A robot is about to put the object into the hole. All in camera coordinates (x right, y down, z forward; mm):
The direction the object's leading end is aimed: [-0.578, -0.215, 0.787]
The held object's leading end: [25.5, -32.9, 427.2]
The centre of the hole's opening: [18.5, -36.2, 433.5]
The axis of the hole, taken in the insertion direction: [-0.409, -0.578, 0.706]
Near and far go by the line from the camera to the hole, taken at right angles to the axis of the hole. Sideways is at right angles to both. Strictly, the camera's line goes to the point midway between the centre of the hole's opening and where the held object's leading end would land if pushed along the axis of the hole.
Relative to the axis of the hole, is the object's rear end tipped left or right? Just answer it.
right

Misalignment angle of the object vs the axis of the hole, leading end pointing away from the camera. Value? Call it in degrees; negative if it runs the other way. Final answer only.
9.4

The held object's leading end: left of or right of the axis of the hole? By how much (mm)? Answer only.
right, 3.8 mm
